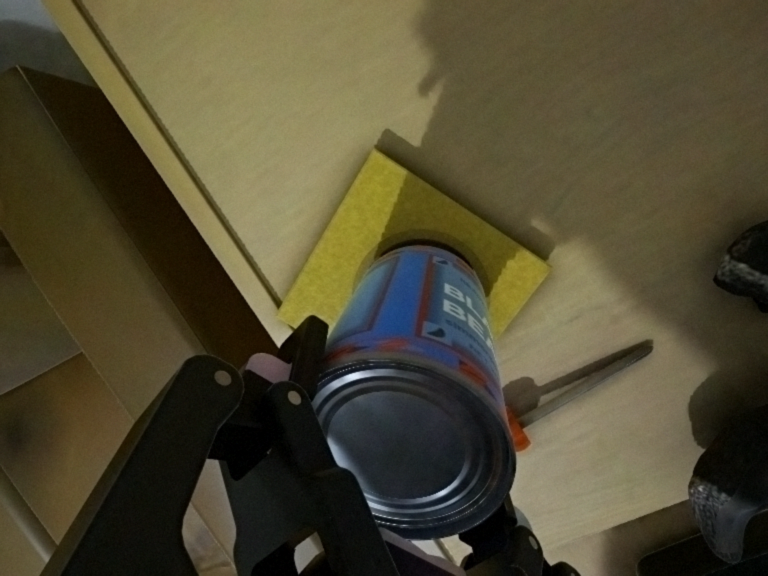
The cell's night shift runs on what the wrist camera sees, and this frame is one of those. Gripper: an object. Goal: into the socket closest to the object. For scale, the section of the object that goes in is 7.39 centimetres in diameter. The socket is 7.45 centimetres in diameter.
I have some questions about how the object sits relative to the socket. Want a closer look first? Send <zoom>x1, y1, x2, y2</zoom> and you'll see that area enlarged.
<zoom>240, 130, 640, 530</zoom>
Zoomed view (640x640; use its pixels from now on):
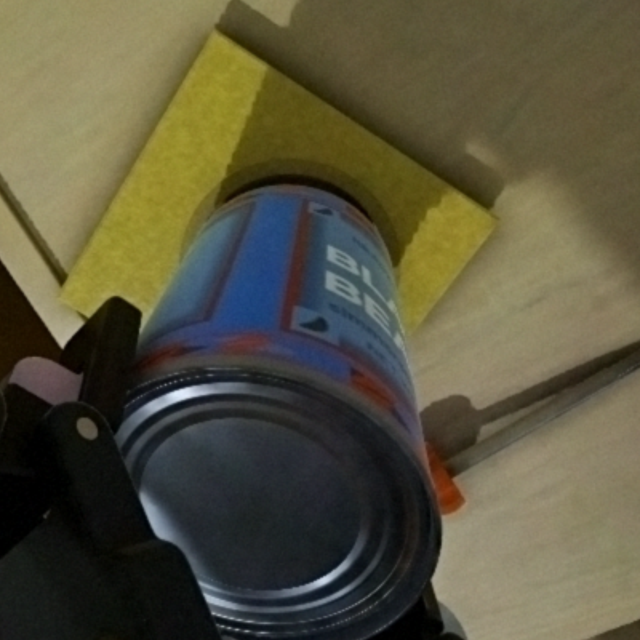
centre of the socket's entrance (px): (288, 269)
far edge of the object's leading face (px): (291, 369)
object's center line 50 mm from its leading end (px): (274, 356)
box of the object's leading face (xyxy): [188, 184, 392, 369]
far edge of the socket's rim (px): (290, 358)
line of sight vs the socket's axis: 15.4°
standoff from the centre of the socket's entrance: 19 mm
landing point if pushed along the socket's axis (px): (287, 268)
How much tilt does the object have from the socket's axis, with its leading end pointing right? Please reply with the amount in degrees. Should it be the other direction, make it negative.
5.0
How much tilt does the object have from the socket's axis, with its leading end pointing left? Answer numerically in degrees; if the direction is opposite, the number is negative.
-5.0
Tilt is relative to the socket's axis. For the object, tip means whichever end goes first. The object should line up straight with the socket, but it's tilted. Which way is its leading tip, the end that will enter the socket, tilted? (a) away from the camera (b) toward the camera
b
